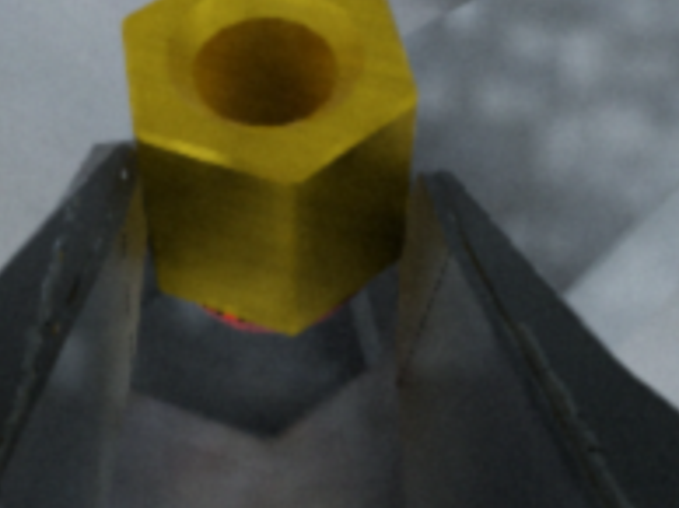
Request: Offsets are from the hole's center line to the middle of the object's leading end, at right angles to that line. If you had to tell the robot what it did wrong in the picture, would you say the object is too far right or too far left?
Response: I'd say it's too far right.

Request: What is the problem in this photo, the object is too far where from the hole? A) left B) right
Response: B

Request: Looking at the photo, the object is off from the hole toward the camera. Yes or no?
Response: No
